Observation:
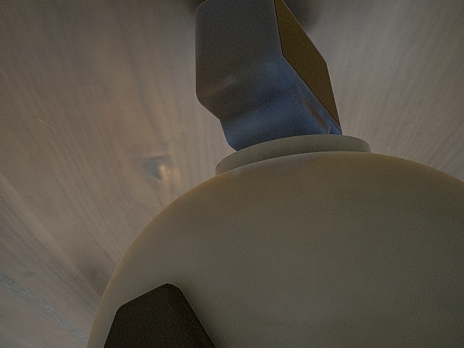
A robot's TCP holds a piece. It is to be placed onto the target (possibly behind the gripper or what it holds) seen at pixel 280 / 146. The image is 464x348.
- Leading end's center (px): (291, 163)
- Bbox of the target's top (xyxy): [230, 116, 328, 172]
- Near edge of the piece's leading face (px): (287, 136)
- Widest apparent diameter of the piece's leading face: 157 px
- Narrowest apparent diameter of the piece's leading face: 46 px
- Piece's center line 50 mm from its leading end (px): (312, 308)
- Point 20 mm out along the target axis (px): (287, 193)
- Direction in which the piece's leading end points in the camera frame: [-0.10, -0.95, 0.29]
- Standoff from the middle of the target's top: 8 mm
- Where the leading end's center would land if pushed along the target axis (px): (288, 144)
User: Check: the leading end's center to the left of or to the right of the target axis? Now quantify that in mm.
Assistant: Right, 3 mm
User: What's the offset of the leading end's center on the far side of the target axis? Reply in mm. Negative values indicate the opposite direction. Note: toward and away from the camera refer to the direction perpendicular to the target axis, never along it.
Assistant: -1
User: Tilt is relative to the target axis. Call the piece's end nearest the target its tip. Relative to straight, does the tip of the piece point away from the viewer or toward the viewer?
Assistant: toward
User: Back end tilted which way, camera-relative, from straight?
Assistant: Away from the camera.
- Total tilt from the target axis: 15 deg
